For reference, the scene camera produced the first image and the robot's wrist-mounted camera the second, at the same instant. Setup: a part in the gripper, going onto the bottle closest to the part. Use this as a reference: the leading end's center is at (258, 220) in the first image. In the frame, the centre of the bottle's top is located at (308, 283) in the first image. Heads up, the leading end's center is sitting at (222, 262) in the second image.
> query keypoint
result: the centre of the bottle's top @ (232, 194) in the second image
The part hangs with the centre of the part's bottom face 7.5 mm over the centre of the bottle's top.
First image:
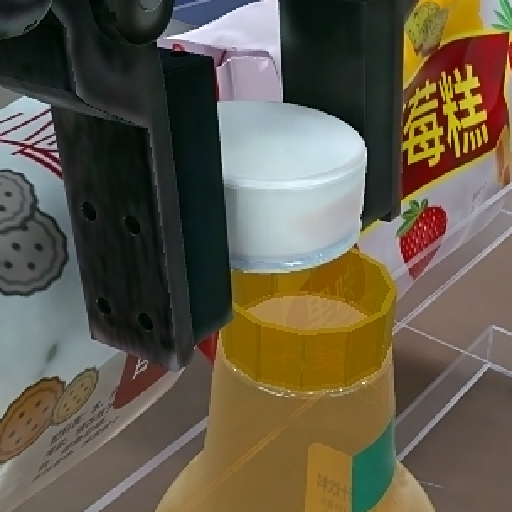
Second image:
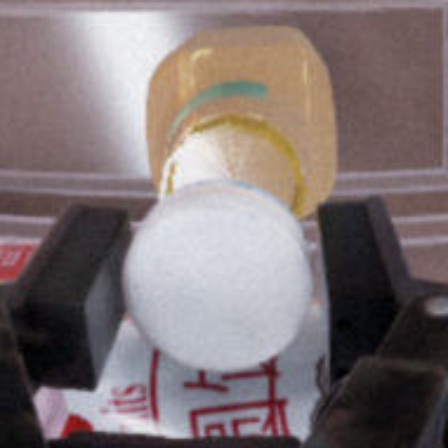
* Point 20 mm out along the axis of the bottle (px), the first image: (313, 186)
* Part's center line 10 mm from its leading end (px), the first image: (260, 172)
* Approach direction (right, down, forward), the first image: [-0.07, 0.83, 0.56]
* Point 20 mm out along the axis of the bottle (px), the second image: (227, 221)
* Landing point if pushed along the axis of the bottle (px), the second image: (223, 251)
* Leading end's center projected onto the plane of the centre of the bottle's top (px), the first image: (258, 254)

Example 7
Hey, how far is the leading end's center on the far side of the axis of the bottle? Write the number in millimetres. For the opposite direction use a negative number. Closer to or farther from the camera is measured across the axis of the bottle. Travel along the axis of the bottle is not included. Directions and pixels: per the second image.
14

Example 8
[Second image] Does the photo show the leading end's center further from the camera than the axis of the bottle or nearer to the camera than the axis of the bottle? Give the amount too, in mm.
Further, 14 mm

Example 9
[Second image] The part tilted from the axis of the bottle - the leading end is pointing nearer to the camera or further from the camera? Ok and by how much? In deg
Further, 1 degree

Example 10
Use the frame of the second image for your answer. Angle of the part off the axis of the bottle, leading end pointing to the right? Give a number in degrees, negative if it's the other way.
1

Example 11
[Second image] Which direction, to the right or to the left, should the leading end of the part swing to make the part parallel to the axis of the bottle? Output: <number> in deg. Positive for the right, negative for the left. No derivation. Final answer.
-1

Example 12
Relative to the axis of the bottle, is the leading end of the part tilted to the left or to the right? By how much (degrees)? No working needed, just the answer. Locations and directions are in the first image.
Left, 1 degree

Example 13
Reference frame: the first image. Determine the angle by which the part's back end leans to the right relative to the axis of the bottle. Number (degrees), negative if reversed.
1

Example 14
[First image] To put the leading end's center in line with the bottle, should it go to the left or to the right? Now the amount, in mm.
Right, 10 mm

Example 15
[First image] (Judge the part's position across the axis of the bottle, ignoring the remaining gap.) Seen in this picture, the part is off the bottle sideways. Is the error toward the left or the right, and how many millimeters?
Toward the left, 10 mm
